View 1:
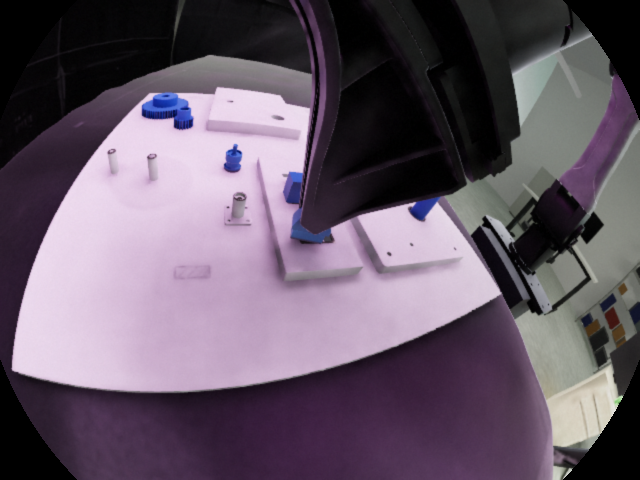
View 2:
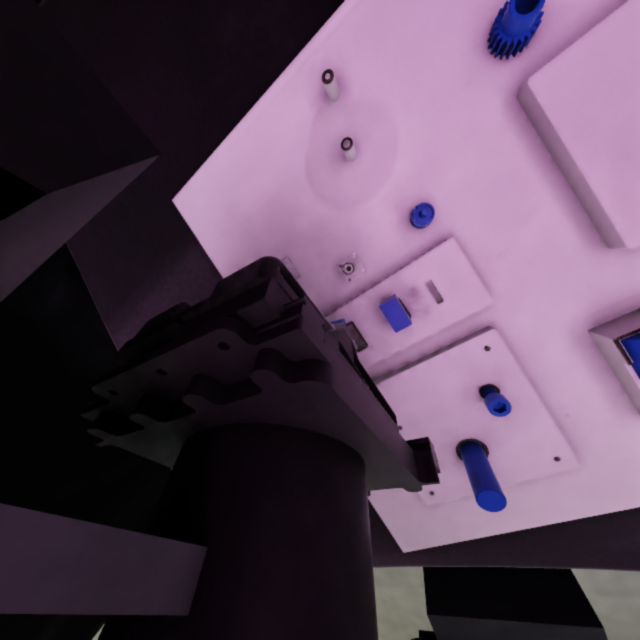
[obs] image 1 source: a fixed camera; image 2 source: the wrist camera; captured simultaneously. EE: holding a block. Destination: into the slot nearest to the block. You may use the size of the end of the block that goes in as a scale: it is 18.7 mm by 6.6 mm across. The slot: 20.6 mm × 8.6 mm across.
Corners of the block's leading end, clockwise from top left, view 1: (290, 230), (320, 236), (321, 244), (290, 238)
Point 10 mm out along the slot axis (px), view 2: (352, 341)
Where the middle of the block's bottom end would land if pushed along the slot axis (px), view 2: (344, 329)
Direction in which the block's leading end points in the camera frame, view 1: [-0.33, 0.64, 0.69]
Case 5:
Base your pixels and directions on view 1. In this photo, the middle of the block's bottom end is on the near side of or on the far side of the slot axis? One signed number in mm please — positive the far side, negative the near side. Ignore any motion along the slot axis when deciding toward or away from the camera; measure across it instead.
-7.6
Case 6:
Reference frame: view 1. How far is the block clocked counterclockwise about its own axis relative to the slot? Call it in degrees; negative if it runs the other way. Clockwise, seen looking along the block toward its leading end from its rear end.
-15.4
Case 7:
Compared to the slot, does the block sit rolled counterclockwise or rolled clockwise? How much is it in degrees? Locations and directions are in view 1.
15.4° clockwise
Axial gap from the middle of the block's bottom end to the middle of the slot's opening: 3.0 mm
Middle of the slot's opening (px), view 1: (316, 236)
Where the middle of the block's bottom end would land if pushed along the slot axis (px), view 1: (304, 240)
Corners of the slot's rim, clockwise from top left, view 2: (342, 328), (351, 323), (366, 345), (356, 351)
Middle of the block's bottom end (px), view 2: (343, 330)
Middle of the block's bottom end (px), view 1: (305, 237)
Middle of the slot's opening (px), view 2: (354, 337)
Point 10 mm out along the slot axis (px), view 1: (321, 225)
